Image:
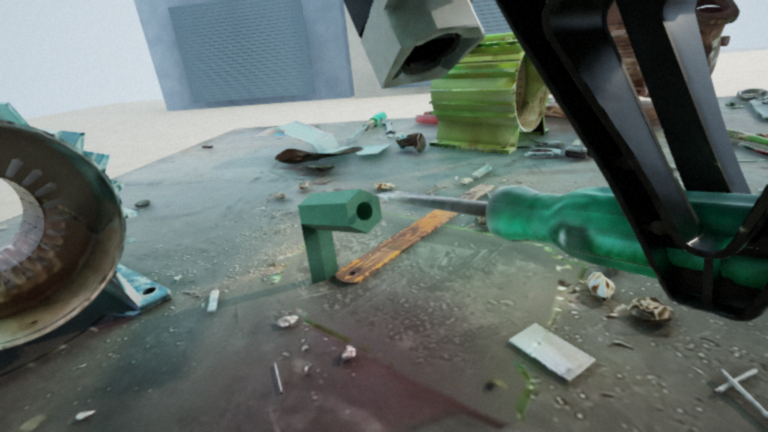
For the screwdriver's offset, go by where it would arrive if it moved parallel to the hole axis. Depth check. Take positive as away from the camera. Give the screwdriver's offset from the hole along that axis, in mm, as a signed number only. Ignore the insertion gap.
+7.3
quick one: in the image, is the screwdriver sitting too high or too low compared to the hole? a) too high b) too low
a
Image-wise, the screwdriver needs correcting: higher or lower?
Lower
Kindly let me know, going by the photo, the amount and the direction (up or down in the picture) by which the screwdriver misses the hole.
Up, 8.2 mm
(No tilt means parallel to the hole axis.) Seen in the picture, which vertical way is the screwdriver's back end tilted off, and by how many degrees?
Down, 6.2°
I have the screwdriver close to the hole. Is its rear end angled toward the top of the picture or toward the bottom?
Bottom
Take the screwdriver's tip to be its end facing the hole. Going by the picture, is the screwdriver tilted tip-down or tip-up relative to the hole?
tip-up
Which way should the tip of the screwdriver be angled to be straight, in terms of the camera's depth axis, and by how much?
Toward the camera, 3.8°
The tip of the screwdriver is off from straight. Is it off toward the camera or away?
away
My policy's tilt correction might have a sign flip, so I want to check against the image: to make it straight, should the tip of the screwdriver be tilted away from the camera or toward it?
The tip should be tilted toward the camera.
